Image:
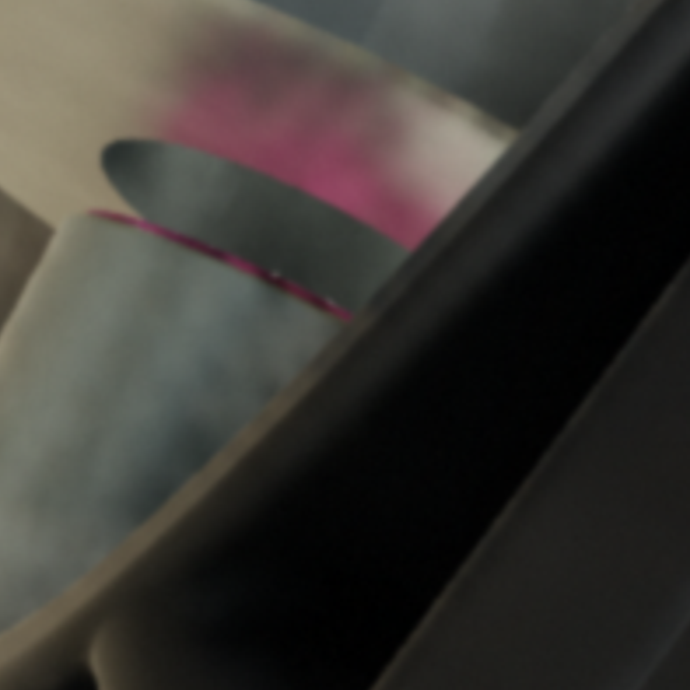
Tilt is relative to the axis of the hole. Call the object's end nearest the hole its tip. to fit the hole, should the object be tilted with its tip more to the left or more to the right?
right

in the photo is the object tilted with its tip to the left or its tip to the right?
left

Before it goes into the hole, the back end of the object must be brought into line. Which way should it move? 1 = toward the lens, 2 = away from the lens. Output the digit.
1

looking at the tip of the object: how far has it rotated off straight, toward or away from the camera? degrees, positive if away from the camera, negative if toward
-5°

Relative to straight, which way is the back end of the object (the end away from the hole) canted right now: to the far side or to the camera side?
Far side
